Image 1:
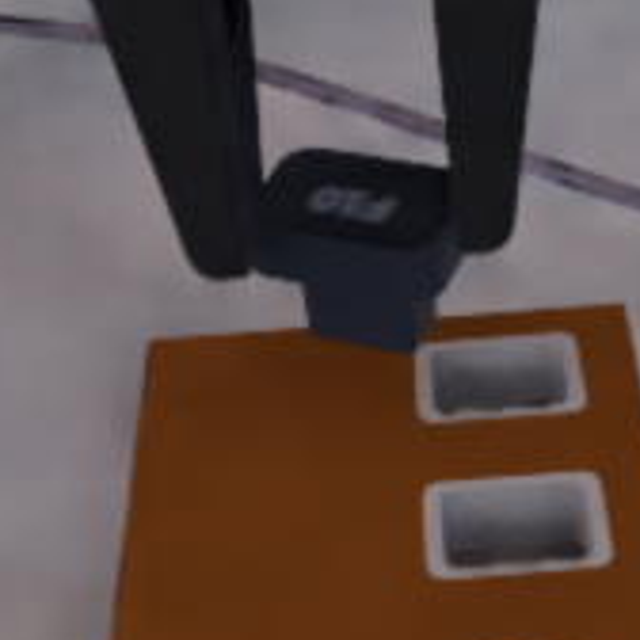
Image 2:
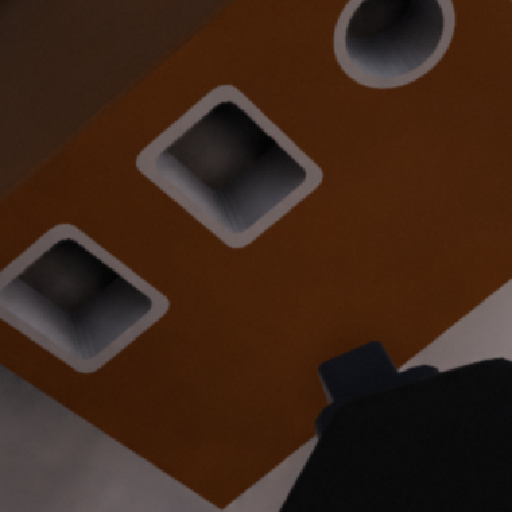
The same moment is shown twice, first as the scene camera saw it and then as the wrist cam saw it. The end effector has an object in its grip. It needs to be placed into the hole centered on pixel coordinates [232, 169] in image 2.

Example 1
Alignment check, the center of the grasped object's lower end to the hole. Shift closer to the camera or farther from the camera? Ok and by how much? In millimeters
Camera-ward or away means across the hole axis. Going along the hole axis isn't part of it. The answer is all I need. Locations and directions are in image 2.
closer, 9.6 mm
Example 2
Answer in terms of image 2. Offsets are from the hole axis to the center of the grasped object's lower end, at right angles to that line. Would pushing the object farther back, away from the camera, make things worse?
Yes
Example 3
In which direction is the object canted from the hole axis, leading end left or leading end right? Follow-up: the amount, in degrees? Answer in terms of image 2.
left, 2°
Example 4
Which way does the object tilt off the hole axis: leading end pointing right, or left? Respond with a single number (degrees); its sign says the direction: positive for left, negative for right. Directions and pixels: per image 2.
+2
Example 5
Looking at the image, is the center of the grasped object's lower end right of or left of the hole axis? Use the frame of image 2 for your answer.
right
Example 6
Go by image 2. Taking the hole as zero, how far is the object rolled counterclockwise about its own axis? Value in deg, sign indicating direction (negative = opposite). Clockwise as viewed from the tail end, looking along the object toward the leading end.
-24
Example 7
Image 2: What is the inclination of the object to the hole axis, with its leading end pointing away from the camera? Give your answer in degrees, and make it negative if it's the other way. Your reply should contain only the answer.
-1
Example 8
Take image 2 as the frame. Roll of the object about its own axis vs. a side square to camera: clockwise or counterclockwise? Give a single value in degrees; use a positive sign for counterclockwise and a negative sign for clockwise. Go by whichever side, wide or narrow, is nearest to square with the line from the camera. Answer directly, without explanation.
-8
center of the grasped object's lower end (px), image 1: (373, 321)
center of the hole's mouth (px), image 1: (515, 523)
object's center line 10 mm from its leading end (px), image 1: (359, 214)
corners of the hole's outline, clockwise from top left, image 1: (439, 491), (583, 479), (595, 557), (444, 569)
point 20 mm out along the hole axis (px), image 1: (505, 328)
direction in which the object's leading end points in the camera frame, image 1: [0.08, 0.80, 0.60]
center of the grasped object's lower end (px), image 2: (359, 388)
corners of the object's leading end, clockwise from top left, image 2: (315, 365), (380, 337), (401, 410), (339, 437)
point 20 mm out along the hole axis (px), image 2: (300, 314)
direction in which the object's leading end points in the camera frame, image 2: [-0.36, -0.59, 0.73]
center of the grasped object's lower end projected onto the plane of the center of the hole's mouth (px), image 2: (286, 240)
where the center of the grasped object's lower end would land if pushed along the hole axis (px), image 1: (394, 520)
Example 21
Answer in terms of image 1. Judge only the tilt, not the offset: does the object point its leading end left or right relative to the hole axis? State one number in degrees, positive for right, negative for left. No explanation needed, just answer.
+1
